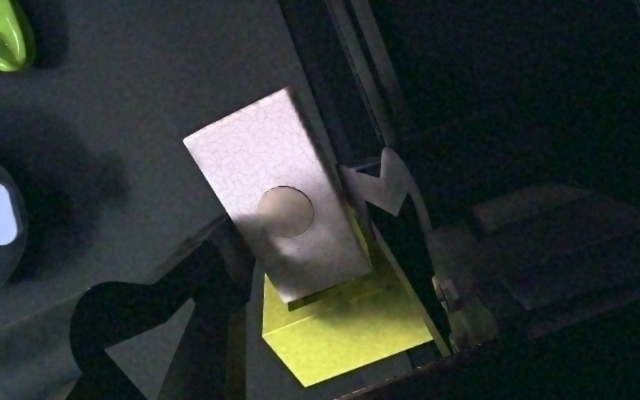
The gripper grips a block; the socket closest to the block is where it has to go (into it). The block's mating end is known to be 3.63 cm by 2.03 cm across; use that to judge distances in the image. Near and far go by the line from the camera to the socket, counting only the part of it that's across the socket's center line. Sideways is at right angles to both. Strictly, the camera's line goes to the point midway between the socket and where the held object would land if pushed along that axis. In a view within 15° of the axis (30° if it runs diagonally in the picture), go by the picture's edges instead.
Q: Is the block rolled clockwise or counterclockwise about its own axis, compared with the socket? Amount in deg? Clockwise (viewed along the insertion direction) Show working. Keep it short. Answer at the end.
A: Across its leading end, its midline runs from [287, 288] to [370, 257]
Matched to the socket, that would run from [286, 290] to [369, 255]
So it's rolled about 4° clockwise
So: clockwise, 4 deg
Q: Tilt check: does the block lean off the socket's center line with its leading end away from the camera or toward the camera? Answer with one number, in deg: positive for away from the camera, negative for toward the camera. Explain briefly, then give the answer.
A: Leading end at [327, 273]
50 mm back along its center line: [268, 163]
If it were straight, that would be at [268, 170]
The difference has a component of 8.0 px away from the camera
At about 1.05 px/mm, that's 8.0 / 1.05 = 7.6 mm
Its tail end leans asin(7.6 / 50) = 9° that way, so its leading end points toward the camera
So: -9
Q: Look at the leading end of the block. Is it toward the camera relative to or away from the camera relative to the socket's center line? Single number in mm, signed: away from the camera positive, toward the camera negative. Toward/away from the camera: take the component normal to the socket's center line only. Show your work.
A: Leading end at [327, 273], socket at [328, 275]
Gap along the axis ≈ 3.3 mm
Pushed straight in, it lands at [330, 278]
Its miss has a component of 3.8 px toward the camera
Scale that way ≈ 1.69 px/mm
Offset = 3.8 / 1.69 = 2.2 mm
So: -2.2
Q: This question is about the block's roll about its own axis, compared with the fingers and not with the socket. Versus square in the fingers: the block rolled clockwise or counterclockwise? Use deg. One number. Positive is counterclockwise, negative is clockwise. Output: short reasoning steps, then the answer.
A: Across its leading end, its midline runs from [287, 288] to [370, 257]
Square in the fingers, that would run from [286, 291] to [369, 254]
So it's rolled about 6° clockwise
So: -6
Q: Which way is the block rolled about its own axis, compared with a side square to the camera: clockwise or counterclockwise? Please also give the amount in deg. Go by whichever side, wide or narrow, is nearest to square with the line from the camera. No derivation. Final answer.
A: clockwise, 16 deg
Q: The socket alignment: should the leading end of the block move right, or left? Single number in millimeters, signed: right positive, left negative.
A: -0.2
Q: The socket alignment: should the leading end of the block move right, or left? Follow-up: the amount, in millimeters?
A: left, 0.2 mm
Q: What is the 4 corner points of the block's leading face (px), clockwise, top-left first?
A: [289, 273], [367, 243], [373, 273], [284, 305]
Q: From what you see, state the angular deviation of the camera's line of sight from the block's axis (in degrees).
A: 57 deg
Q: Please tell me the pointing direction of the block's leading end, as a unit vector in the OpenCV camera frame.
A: [0.42, 0.84, 0.35]
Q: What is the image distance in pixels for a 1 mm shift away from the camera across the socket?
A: 1.7
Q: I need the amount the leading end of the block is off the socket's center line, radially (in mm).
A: 2.2 mm
